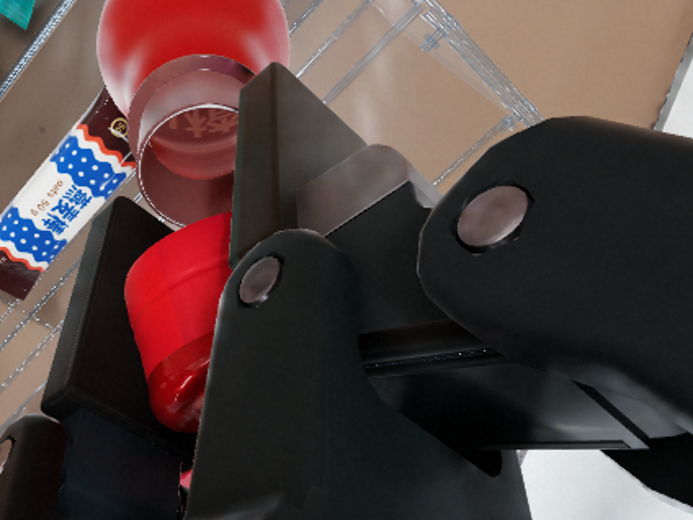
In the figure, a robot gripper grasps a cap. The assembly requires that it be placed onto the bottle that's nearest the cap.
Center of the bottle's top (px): (207, 171)
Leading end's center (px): (223, 264)
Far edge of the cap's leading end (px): (219, 306)
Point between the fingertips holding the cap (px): (224, 185)
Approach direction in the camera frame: [-0.07, -0.50, 0.87]
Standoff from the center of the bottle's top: 2.14 cm
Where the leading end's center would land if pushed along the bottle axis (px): (213, 192)

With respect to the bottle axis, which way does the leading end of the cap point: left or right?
Left

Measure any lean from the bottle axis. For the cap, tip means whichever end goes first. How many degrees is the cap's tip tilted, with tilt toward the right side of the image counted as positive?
-10°

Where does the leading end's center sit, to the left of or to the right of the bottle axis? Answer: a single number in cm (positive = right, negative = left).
0.06

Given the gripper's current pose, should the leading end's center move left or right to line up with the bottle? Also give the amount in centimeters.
Left, 0.06 cm

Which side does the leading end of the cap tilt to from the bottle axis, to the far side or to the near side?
Near side

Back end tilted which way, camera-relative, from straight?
Away from the camera.

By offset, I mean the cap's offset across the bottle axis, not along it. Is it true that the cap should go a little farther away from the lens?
No
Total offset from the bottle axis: 0.41 cm
